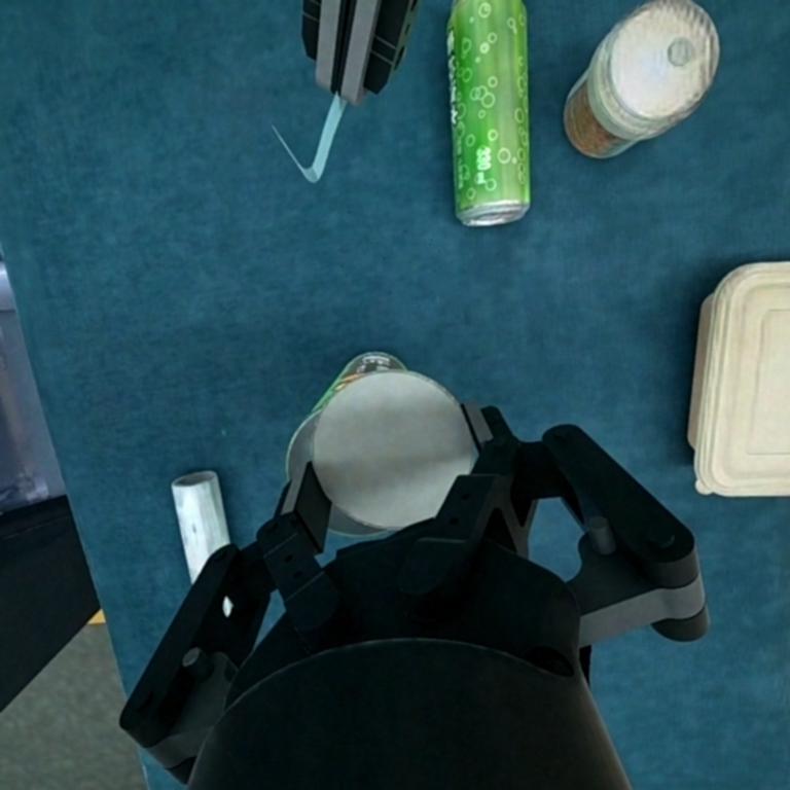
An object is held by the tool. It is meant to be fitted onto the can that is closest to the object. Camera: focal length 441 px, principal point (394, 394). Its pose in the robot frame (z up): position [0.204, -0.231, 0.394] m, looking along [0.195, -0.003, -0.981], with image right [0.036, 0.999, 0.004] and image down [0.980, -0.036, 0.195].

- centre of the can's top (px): (358, 470)
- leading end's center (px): (392, 448)
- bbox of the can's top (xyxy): [284, 398, 431, 537]
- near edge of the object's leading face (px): (402, 369)
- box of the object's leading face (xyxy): [314, 369, 472, 523]
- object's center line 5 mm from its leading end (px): (391, 451)
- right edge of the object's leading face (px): (471, 459)
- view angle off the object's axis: 16°
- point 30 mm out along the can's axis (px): (352, 497)
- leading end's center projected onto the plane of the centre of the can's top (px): (392, 443)
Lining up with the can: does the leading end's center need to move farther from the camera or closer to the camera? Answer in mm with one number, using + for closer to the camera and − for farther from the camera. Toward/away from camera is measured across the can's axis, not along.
-14.3
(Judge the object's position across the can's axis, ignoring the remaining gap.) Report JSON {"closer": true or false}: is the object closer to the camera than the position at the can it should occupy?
{"closer": true}
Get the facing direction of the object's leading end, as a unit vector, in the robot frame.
[0.06, 0.08, -1.00]
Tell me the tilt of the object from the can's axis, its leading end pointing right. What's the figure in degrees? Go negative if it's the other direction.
5
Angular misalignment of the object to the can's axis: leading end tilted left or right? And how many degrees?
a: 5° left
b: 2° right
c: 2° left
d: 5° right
d
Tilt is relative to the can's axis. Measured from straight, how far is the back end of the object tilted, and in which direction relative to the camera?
2°, toward the camera
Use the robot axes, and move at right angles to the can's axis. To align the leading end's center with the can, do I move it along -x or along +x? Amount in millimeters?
11.9 mm +x
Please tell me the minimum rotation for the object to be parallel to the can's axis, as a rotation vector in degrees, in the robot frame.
[-5, 3, 0]
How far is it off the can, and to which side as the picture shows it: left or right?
14.1 mm to the right
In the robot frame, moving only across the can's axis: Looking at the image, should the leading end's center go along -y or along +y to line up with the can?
-y
